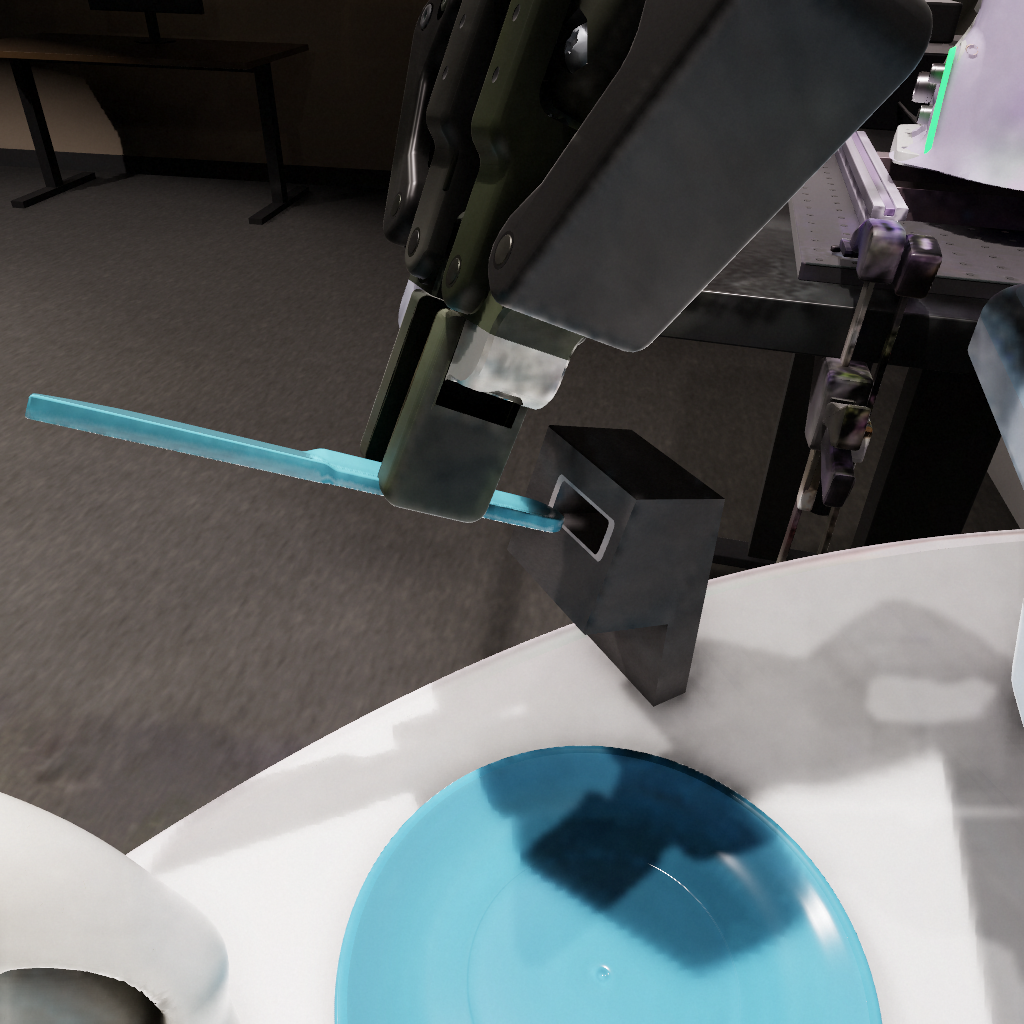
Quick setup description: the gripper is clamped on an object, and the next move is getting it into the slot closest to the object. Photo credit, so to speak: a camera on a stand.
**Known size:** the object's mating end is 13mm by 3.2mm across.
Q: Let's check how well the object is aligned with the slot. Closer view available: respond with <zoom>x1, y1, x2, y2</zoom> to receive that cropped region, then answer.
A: <zoom>490, 430, 660, 600</zoom>
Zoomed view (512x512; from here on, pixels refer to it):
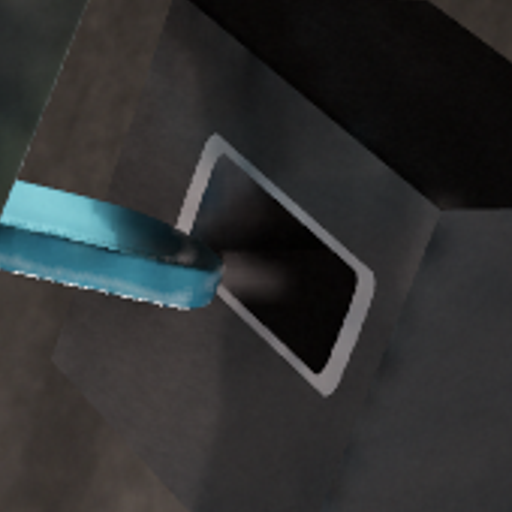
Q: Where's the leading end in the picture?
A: (208, 269)
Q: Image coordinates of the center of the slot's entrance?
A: (268, 261)
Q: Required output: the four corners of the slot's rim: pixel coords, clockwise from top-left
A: (219, 148), (362, 276), (320, 381), (183, 248)
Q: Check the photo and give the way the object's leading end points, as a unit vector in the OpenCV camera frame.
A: [0.85, 0.19, 0.50]
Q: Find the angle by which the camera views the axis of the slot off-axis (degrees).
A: 50.3
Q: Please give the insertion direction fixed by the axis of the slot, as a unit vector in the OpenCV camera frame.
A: [0.82, -0.01, 0.57]
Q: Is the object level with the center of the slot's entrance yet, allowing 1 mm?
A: no
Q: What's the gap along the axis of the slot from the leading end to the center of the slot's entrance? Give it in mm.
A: 4.5 mm
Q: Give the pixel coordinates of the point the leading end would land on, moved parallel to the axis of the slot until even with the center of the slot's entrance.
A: (255, 268)
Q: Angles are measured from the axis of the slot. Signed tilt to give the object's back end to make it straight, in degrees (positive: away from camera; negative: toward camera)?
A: -4.3°
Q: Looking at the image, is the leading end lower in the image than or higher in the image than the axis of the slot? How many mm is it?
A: 0.5 mm lower
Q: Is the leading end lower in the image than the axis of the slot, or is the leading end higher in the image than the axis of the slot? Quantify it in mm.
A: 0.5 mm lower
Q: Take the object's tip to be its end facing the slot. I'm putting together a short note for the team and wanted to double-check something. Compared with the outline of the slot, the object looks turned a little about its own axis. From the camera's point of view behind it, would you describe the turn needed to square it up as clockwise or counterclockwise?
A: Clockwise
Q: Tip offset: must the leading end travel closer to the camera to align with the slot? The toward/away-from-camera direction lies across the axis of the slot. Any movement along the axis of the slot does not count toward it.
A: yes
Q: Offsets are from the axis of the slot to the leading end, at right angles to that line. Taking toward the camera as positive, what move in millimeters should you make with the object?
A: 1.6 mm
